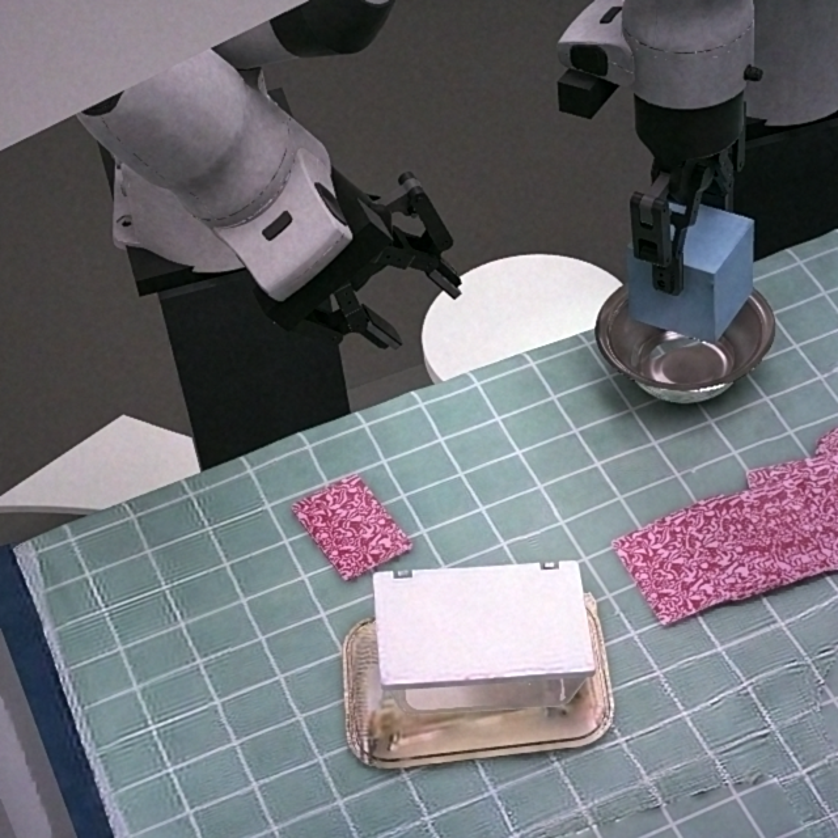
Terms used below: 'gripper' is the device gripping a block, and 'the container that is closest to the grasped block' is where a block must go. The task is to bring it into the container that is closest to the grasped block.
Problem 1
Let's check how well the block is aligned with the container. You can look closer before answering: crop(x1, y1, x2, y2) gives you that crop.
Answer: crop(538, 160, 838, 460)
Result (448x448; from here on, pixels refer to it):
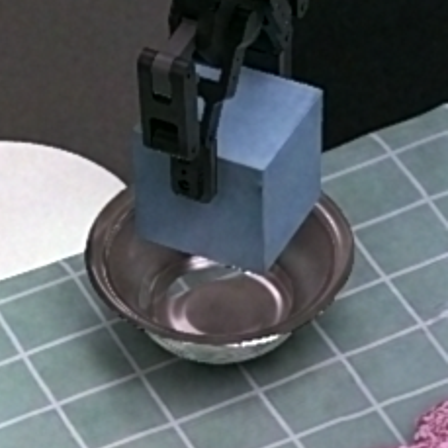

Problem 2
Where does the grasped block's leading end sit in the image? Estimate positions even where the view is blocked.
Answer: (228, 216)

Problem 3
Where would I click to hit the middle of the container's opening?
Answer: (218, 250)

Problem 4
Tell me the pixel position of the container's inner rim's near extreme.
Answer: (220, 344)

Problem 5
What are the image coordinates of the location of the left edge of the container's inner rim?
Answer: (88, 253)

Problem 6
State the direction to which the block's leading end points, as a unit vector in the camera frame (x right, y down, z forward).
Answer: [0.08, 0.72, 0.69]

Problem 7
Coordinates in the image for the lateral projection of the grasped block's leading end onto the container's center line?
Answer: (218, 213)

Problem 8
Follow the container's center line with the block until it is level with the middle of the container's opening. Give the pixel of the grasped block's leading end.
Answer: (229, 252)

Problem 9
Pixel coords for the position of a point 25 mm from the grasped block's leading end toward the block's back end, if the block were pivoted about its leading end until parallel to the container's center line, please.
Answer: (228, 179)

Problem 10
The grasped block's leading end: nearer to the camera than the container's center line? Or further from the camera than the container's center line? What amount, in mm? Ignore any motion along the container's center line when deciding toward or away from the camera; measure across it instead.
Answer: 2 mm nearer

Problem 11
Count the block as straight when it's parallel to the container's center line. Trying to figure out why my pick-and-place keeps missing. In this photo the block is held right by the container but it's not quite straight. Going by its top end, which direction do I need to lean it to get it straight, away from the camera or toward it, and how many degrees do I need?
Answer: Toward the camera, 3°

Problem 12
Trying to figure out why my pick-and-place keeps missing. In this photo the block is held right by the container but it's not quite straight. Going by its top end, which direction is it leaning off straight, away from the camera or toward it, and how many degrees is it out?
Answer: Away from the camera, 3°

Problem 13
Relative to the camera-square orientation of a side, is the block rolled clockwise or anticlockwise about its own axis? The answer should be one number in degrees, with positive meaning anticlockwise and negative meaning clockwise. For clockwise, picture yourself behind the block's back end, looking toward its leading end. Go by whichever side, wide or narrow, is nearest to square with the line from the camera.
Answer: -26
